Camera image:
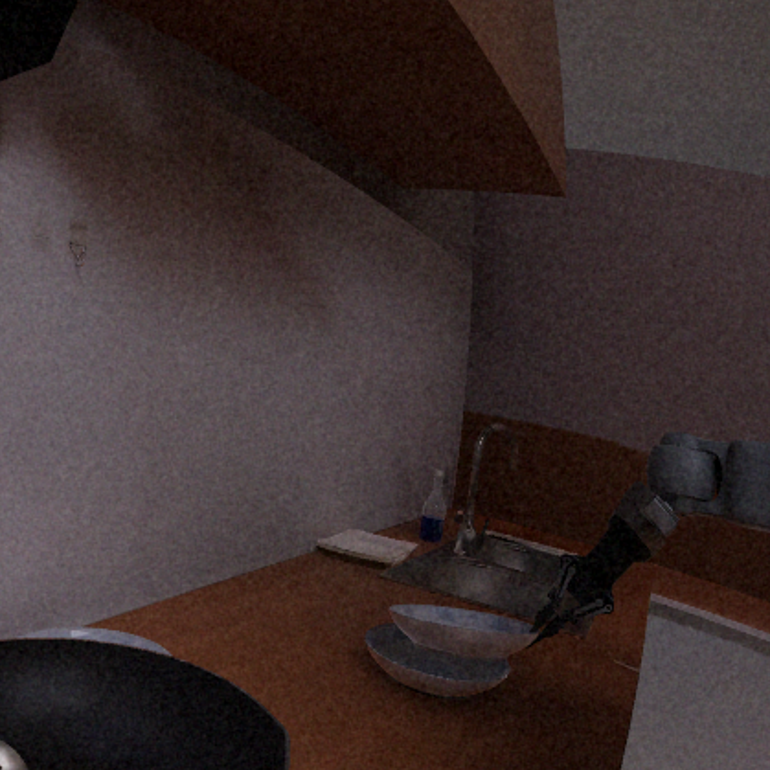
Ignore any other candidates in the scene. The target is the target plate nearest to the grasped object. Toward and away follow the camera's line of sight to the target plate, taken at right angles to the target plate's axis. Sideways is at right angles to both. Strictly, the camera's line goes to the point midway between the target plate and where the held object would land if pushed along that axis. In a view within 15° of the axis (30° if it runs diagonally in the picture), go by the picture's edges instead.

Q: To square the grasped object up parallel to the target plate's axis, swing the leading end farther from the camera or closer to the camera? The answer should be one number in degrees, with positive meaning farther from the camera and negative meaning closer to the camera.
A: +9

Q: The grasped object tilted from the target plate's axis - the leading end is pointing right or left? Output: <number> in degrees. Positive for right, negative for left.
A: +5
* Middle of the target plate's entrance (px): (438, 649)
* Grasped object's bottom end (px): (460, 649)
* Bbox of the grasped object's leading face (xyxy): [412, 639, 508, 661]
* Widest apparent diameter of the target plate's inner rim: 145 px
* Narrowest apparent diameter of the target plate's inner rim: 47 px
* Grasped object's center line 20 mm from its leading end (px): (462, 634)
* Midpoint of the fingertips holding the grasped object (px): (523, 646)

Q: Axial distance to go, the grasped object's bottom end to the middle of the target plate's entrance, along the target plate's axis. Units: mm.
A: Unclear at this size: probably 1 to 106 mm. A closer look would help.
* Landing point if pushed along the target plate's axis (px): (458, 659)
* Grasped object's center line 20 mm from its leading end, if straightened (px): (463, 635)
